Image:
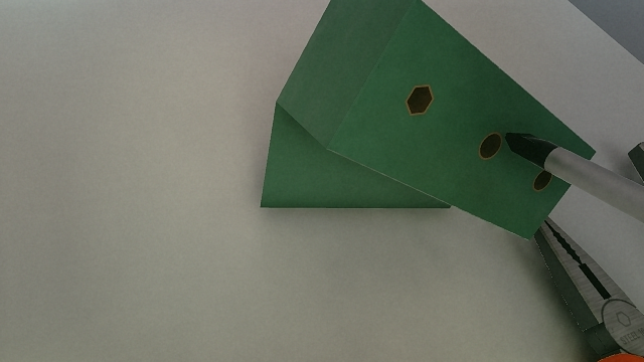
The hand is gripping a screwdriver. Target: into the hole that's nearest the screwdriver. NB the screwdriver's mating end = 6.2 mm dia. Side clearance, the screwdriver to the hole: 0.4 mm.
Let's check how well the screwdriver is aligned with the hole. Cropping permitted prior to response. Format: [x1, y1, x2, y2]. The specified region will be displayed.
[430, 60, 570, 200]
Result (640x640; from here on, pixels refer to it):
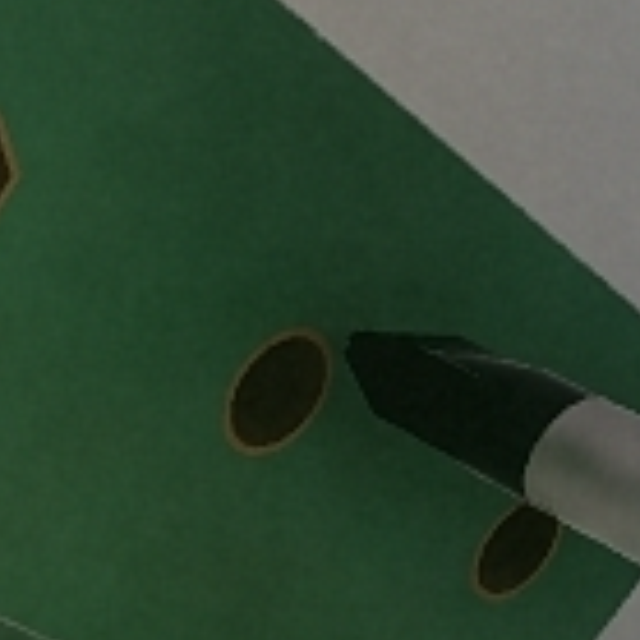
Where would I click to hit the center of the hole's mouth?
(278, 392)
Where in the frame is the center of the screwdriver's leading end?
(356, 344)
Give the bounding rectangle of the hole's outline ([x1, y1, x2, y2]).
[230, 337, 325, 446]
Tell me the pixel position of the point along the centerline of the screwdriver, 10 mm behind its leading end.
(499, 417)
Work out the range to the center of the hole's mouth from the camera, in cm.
12.2 cm
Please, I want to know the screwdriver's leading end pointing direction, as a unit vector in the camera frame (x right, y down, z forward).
[-0.40, -0.47, 0.79]
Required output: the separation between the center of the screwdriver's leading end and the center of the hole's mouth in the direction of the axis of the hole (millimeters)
3.0
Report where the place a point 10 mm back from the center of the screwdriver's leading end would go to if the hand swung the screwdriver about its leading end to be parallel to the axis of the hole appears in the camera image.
(500, 415)
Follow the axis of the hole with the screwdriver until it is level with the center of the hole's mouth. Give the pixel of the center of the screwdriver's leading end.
(317, 324)
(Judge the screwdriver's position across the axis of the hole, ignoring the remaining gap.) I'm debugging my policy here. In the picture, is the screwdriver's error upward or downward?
Upward
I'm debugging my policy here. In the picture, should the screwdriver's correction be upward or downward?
Downward
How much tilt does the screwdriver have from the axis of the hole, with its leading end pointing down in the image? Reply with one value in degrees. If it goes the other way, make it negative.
-1
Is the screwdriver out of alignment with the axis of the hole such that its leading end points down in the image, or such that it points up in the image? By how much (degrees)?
1 deg up
